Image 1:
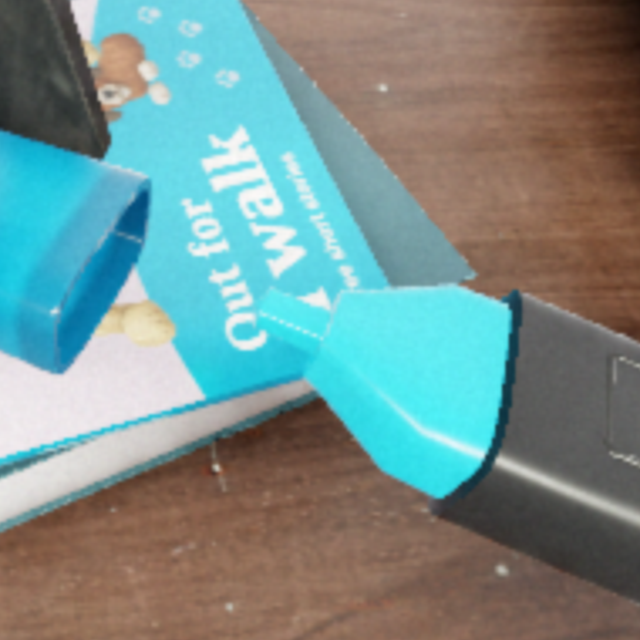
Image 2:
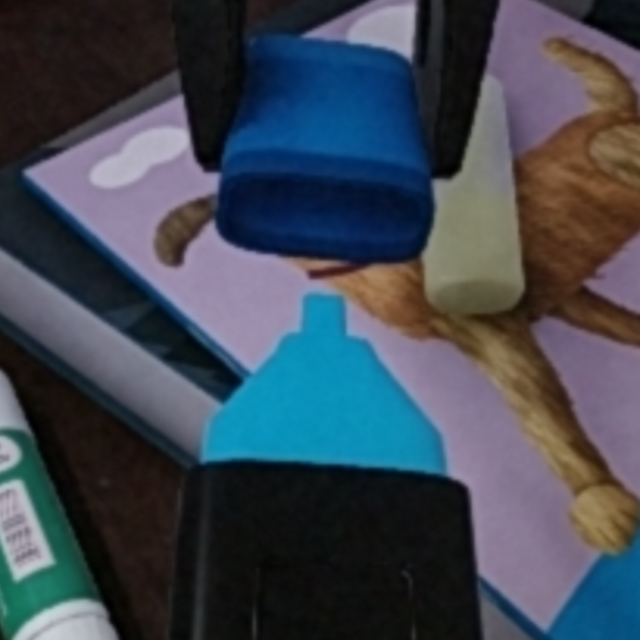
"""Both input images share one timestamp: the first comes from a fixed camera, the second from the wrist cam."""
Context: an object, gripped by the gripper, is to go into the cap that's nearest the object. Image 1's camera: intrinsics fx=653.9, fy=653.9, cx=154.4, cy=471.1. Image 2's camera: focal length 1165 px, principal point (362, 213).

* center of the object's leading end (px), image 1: (253, 303)
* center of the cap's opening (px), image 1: (106, 274)
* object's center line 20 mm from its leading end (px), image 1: (426, 378)
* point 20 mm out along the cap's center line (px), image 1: (266, 334)
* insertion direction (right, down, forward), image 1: [-0.92, -0.38, 0.13]
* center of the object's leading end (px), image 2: (323, 294)
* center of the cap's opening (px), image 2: (325, 219)
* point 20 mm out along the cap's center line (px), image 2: (324, 338)
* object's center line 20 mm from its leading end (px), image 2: (323, 453)
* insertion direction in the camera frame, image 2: [-0.02, -0.65, 0.76]
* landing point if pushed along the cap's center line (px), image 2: (324, 191)
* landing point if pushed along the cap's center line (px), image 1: (104, 248)
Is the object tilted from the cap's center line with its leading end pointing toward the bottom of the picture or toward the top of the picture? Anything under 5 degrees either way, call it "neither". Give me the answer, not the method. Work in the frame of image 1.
neither
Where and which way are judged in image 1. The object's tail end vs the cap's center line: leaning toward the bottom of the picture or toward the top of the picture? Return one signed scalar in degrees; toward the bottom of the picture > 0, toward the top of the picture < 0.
3
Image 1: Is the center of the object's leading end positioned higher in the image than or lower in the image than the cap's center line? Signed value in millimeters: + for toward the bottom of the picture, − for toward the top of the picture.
-3
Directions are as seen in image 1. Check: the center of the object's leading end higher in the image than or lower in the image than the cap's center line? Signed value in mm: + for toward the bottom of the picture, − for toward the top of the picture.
-3
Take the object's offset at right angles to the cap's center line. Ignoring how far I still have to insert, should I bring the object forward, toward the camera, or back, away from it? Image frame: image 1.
I should bring it back.
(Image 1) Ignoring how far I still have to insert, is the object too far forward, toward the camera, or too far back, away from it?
It's too far forward.
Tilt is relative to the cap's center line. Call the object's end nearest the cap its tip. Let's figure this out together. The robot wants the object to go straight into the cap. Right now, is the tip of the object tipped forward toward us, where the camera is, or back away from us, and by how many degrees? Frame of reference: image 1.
Forward toward us, 5 degrees.
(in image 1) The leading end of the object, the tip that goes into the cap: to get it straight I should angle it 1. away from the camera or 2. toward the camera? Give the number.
1
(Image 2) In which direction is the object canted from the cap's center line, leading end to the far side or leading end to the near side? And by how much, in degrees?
6 degrees to the near side
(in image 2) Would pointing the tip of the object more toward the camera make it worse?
Yes
